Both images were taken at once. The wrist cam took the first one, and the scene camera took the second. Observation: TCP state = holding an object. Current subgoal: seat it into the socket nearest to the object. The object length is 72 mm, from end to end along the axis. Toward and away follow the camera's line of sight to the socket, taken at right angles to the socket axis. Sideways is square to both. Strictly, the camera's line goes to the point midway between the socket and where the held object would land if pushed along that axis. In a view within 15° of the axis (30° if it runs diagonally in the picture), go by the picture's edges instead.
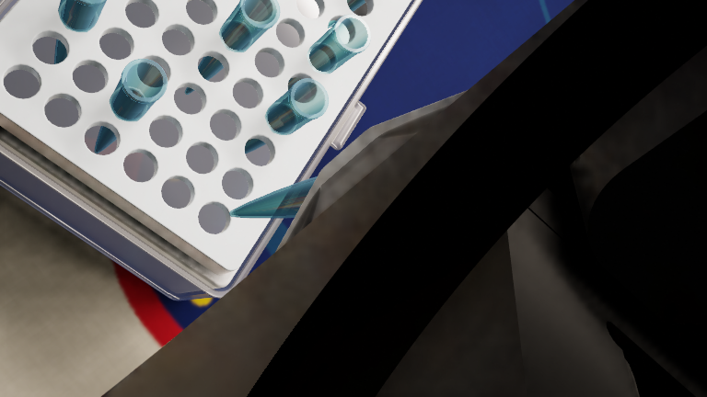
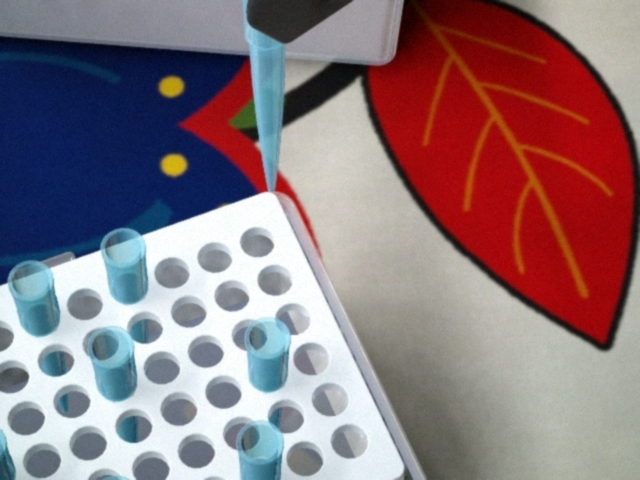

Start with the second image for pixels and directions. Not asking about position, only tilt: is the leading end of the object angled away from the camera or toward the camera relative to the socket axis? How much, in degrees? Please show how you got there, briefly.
Leading end at [271, 190]
50 mm back along its center line: [267, 40]
If it were straight, that would be at [272, 60]
The difference has a component of 21.2 px away from the camera
At about 4.27 px/mm, that's 21.2 / 4.27 = 5.0 mm
Its back end leans asin(5.0 / 50) = 6° that way, so its leading end points toward the camera
Answer: toward, 6 degrees
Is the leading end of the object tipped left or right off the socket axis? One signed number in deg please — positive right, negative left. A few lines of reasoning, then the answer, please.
Leading end at [271, 190]
50 mm back along its center line: [267, 40]
If it were straight, that would be at [272, 60]
The difference has a component of 4.7 px left
At about 5.16 px/mm, that's 4.7 / 5.16 = 0.9 mm
Its back end leans asin(0.9 / 50) = 1° that way, so its leading end points right
Answer: 1
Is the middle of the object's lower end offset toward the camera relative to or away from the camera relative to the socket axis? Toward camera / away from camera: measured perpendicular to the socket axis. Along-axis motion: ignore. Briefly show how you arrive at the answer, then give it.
The second image: leading end at [271, 190], socket at [257, 241]
The first image: leading end at [232, 213], socket at [214, 217]
Let g be the gap along the axis, d the offset away from the second image's camera, and s the offset to the right in the second image
s ≈ 3.1 mm
In the second image it looks 11.3 mm out along the axis: 0.47 g + 0.88 d - 0.01 s = 11.3
In the first image it looks 1.0 mm across the axis (down is positive): 1.0 d + 0.09 s = 1.0
Solving: g = 22.8 mm, d = 0.7 mm
Answer: away
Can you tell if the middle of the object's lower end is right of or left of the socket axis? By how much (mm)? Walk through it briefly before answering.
Leading end at [271, 190], socket at [257, 241]
Gap along the axis ≈ 22.5 mm
Pushed straight in, it lands at [271, 239]
Its miss has a component of 13.5 px right
Scale that way ≈ 4.35 px/mm
Offset = 13.5 / 4.35 = 3.1 mm
Answer: right, 3.1 mm
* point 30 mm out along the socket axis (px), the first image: [253, 197]
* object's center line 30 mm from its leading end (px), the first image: [290, 202]
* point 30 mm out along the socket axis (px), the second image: [257, 175]
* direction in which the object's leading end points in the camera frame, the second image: [-0.01, 0.56, 0.83]
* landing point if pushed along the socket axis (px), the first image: [205, 227]
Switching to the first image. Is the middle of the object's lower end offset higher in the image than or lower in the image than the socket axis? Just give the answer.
lower
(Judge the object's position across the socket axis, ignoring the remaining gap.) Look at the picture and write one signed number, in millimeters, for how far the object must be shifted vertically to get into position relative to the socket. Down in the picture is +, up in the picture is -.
-1.0 mm
